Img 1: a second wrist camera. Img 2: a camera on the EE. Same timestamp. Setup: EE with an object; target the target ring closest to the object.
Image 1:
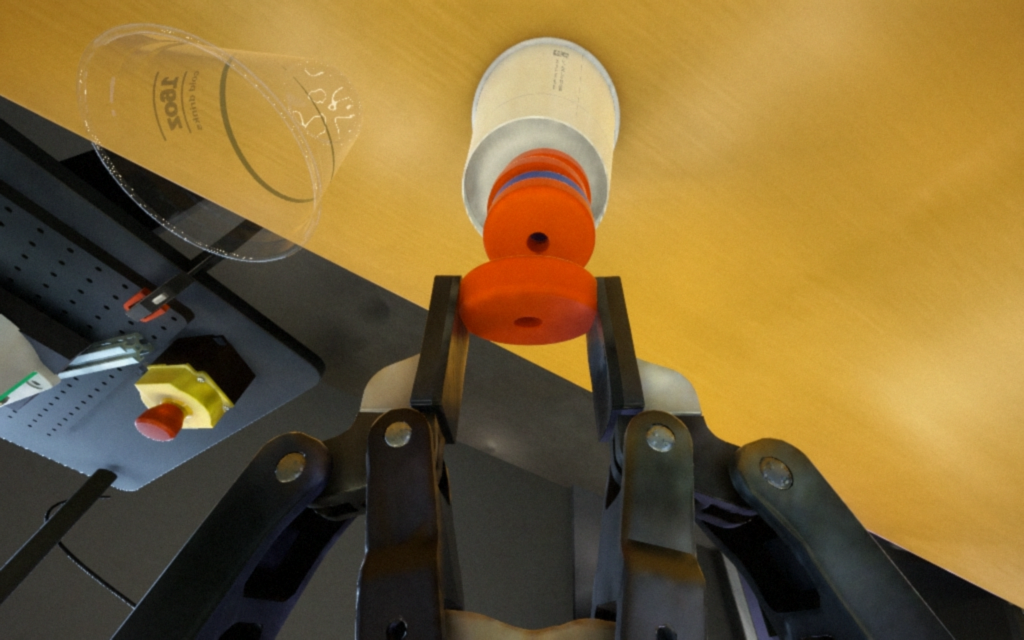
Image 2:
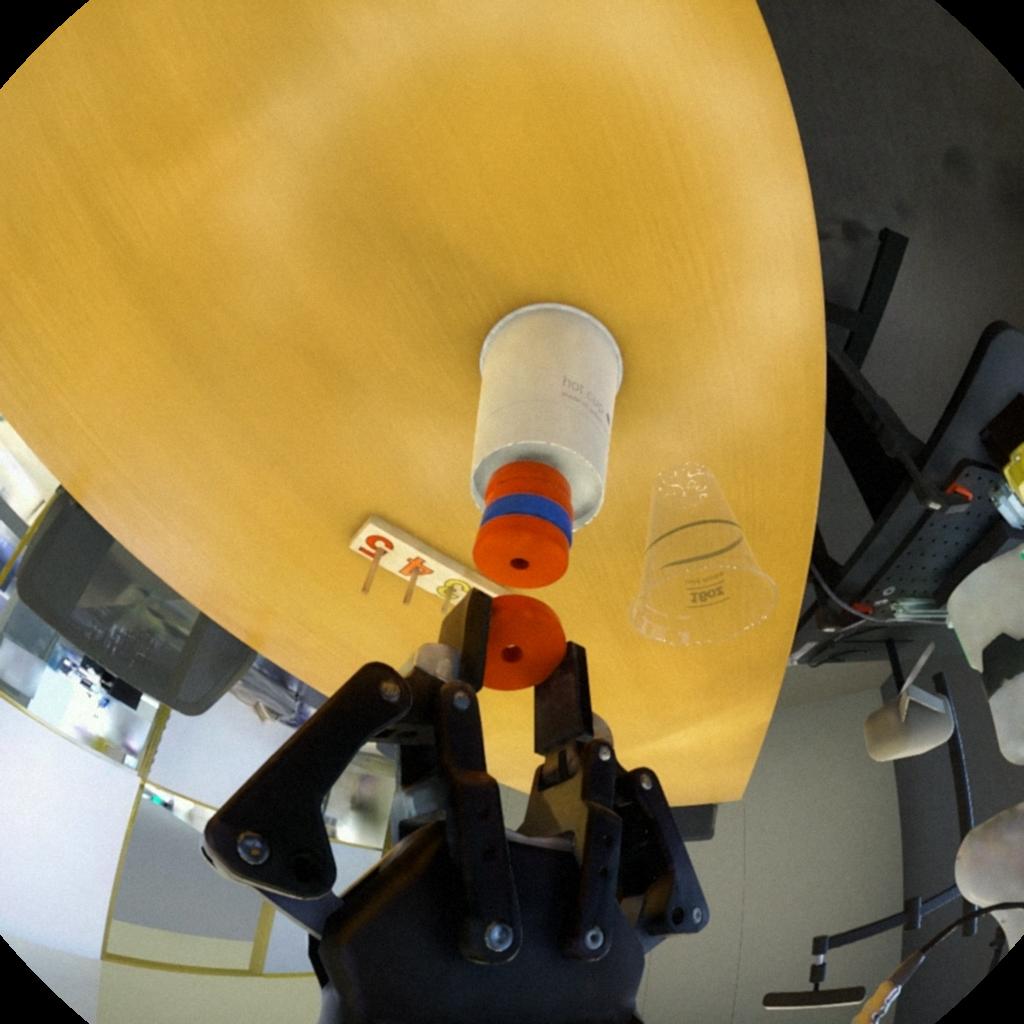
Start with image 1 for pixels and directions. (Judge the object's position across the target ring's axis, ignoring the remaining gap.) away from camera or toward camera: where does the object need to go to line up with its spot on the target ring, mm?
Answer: away from camera, 2 mm

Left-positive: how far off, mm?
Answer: 1 mm

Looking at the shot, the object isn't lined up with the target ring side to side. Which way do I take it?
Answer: Right

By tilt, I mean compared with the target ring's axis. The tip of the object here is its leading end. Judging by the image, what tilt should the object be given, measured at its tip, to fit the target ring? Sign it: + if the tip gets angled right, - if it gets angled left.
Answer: 6°

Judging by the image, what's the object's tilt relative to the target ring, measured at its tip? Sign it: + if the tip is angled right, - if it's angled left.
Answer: -6°

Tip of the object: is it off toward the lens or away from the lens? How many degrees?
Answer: Toward the lens, 27°

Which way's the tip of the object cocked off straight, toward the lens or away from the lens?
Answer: Toward
